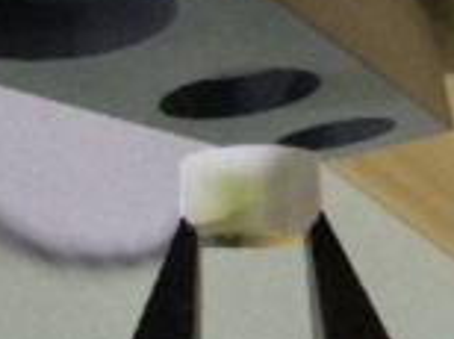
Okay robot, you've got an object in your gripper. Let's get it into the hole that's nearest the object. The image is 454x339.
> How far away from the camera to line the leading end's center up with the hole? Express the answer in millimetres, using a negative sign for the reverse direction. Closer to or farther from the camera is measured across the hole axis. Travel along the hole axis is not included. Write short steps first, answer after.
Leading end at [250, 161], hole at [240, 95]
Gap along the axis ≈ 9.6 mm
Pushed straight in, it lands at [240, 96]
Its miss has a component of 0.8 px farther from the camera
Scale that way ≈ 1.86 px/mm
Offset = 0.8 / 1.86 = 0.4 mm
So: -0.4

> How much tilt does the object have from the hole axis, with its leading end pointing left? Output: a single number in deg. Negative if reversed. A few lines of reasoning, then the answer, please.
Leading end at [250, 161]
10 mm back along its center line: [253, 233]
If it were straight, that would be at [261, 233]
The difference has a component of 8.8 px left
At about 7.33 px/mm, that's 8.8 / 7.33 = 1.2 mm
Its rear end leans asin(1.2 / 10) = 7° that way, so its leading end points right
So: -7

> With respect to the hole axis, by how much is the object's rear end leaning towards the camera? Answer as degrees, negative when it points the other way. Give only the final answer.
2

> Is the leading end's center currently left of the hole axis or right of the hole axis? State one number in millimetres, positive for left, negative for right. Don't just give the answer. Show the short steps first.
Leading end at [250, 161], hole at [240, 95]
Gap along the axis ≈ 9.6 mm
Pushed straight in, it lands at [240, 96]
Its miss has a component of 0.6 px left
Scale that way ≈ 6.95 px/mm
Offset = 0.6 / 6.95 = 0.1 mm
So: 0.1
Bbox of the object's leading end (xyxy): [181, 145, 319, 176]
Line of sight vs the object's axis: 77°
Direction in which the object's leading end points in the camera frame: [-0.04, -0.94, 0.35]
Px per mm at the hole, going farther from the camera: 1.9
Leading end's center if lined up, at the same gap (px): [251, 161]
